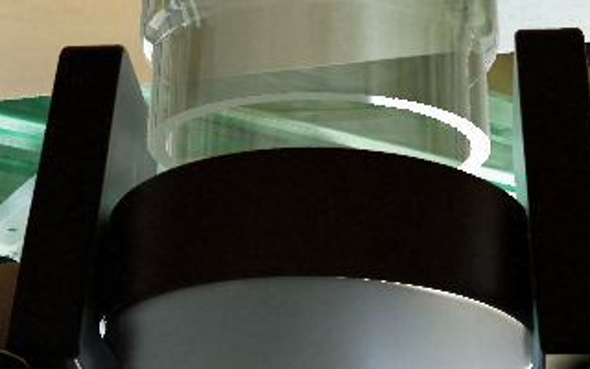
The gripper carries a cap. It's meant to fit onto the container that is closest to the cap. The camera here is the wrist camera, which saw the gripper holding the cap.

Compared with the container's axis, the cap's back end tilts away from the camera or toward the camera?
toward
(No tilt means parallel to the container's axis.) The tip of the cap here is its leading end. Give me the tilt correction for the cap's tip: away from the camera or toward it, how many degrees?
Toward the camera, 8°
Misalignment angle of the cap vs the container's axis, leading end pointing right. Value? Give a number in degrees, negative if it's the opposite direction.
0
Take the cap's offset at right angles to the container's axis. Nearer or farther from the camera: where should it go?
farther
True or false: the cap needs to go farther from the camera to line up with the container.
True
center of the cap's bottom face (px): x=320, y=237
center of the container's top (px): x=317, y=151
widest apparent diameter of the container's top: 341 px
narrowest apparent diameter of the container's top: 104 px
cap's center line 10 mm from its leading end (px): x=319, y=332
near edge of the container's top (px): x=317, y=92
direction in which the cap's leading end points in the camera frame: [0.03, -0.82, 0.57]
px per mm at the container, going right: 8.9
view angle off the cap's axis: 68 degrees
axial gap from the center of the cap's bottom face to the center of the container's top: 11.6 mm
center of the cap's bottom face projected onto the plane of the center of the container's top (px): x=321, y=130
